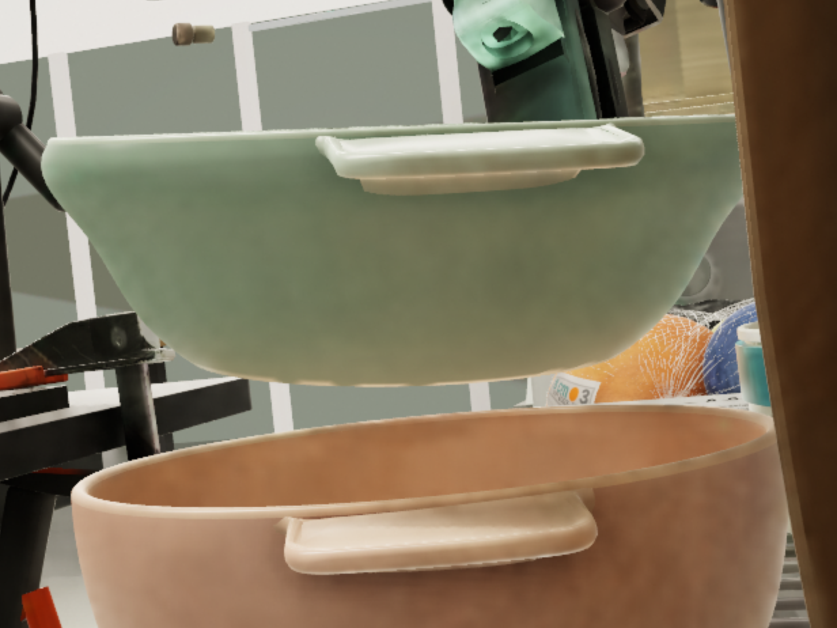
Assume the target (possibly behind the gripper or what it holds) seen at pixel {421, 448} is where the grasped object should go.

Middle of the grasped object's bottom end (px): (404, 347)
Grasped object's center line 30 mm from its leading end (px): (400, 174)
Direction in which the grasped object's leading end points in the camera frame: [0.03, 0.98, 0.18]
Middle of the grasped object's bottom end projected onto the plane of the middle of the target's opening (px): (413, 445)
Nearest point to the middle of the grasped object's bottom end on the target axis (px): (411, 348)
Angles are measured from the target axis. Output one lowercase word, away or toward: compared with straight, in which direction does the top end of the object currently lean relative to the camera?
toward
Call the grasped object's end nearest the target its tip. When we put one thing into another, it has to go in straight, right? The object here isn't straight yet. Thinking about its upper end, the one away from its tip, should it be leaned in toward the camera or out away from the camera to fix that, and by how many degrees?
Out away from the camera, 6 degrees.
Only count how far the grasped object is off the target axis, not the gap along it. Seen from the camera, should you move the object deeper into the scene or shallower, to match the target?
Shallower
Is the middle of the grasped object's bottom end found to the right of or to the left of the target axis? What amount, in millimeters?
Left, 1 mm
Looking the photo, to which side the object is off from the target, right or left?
Left
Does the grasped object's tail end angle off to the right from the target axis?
Yes
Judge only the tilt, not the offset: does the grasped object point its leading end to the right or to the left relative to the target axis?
Left
